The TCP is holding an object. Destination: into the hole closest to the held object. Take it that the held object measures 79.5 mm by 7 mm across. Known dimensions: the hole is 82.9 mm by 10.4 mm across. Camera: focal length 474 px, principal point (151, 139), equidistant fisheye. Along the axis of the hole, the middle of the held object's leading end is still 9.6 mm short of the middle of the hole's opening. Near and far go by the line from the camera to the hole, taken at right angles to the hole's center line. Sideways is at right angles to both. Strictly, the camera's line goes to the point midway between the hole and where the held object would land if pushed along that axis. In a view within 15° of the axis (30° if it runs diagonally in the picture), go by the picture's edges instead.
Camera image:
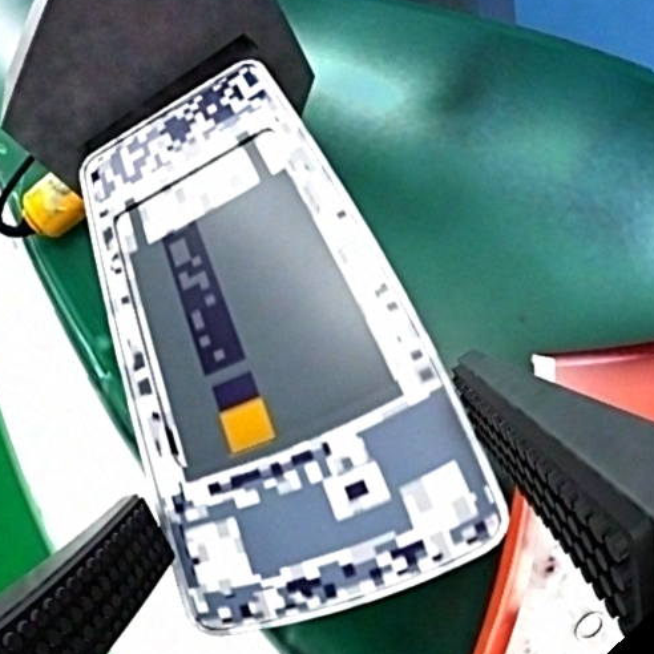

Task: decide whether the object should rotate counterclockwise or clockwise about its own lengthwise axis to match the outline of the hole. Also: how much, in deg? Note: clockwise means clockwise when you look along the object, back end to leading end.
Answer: Counterclockwise, 1°
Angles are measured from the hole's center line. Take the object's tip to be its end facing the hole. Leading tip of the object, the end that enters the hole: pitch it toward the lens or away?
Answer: Away
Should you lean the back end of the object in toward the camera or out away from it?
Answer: toward
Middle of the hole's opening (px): (166, 99)
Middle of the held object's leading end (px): (166, 114)
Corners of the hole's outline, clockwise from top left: (75, 149), (248, 30), (260, 49), (91, 164)
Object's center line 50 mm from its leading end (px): (208, 220)
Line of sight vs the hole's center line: 34°
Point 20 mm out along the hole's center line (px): (179, 128)
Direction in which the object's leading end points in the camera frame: [-0.24, -0.69, 0.69]
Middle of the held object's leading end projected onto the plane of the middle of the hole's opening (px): (160, 101)
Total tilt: 9°
